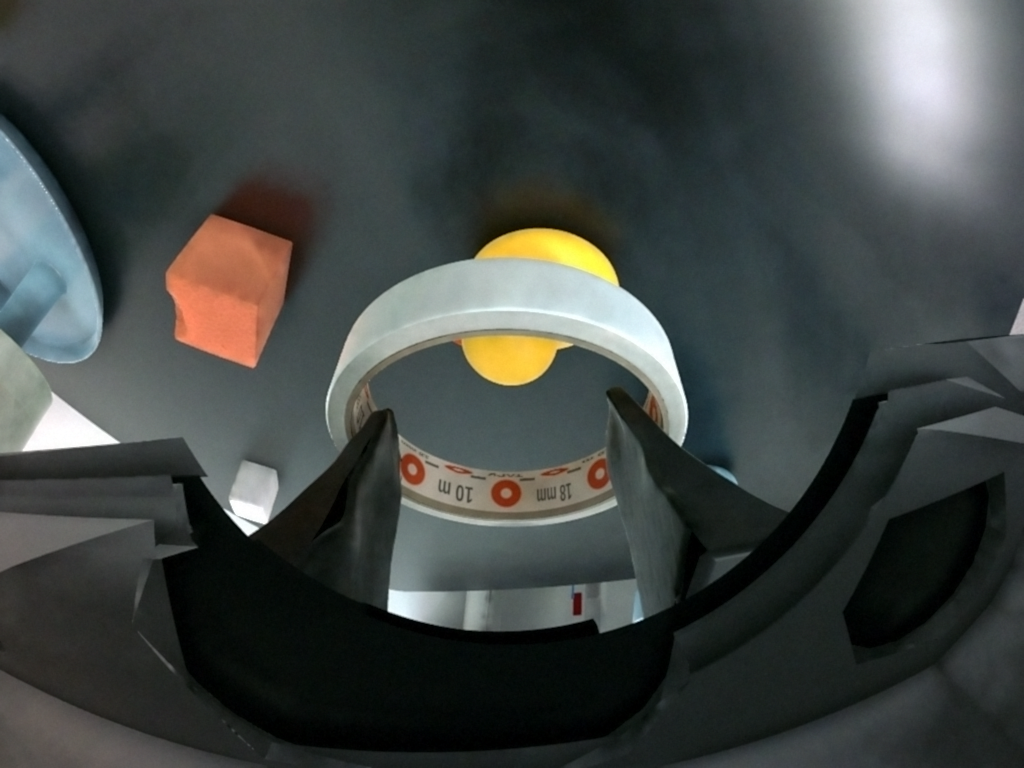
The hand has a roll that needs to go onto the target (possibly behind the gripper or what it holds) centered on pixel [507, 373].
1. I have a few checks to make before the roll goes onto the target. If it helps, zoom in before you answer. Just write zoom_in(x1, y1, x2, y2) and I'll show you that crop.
zoom_in(330, 130, 830, 630)
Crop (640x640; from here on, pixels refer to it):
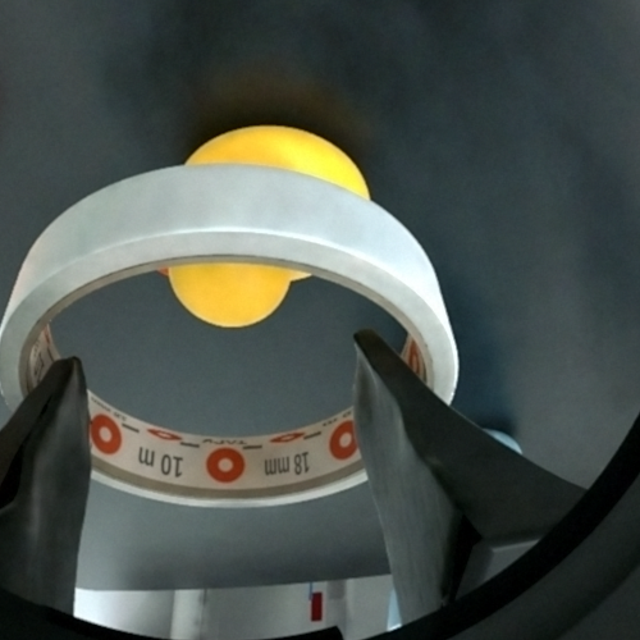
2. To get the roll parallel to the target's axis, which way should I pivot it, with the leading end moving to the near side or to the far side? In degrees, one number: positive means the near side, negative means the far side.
+5
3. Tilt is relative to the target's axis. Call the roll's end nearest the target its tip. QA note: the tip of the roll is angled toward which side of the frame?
Left
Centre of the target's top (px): [227, 311]
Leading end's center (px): [227, 339]
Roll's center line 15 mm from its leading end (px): [225, 398]
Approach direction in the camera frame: [0.07, -0.79, 0.61]
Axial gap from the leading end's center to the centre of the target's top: 7.7 mm
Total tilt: 5 degrees
